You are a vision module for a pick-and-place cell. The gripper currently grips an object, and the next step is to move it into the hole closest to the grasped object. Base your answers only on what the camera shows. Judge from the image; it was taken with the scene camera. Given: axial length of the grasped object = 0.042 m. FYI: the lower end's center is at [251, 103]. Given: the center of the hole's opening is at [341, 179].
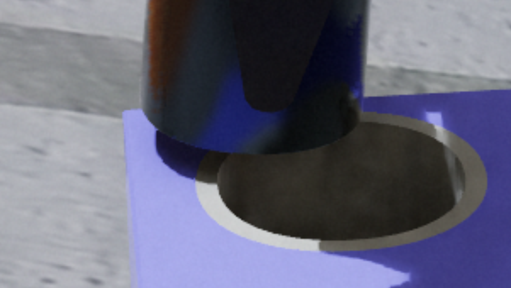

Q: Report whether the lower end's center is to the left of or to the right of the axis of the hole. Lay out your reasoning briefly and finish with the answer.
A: Lower end at [251, 103], hole at [341, 179]
Gap along the axis ≈ 6.1 mm
Pushed straight in, it lands at [251, 133]
Its miss has a component of 89.4 px to the left
Scale that way ≈ 6.04 px/mm
Offset = 89.4 / 6.04 = 14.8 mm
So: Left
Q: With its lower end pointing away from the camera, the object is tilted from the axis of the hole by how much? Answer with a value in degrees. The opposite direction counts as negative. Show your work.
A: If it were straight, the object would be seen about 57° from end-on
It's seen about 57° from end-on
Its top leans 57 - 57 = 0°
So: 0
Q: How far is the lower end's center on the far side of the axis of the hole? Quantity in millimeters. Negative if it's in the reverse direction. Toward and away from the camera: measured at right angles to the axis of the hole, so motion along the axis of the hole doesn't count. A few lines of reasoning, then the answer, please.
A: Lower end at [251, 103], hole at [341, 179]
Gap along the axis ≈ 6.1 mm
Pushed straight in, it lands at [251, 133]
Its miss has a component of 46.4 px further from the camera
Scale that way ≈ 3.34 px/mm
Offset = 46.4 / 3.34 = 13.9 mm
So: 13.9
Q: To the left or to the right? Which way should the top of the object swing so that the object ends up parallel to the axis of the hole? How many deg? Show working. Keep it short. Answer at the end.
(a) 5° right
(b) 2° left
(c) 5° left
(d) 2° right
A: Lower end at [251, 103]
10 mm back along its center line: [255, 52]
If it were straight, that would be at [250, 52]
The difference has a component of 4.8 px to the right
At about 6.08 px/mm, that's 4.8 / 6.08 = 0.8 mm
Its top leans asin(0.8 / 10) = 5° that way, so its lower end points to the left
So: c
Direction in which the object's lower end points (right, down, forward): [-0.09, 0.82, 0.56]
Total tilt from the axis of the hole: 5°
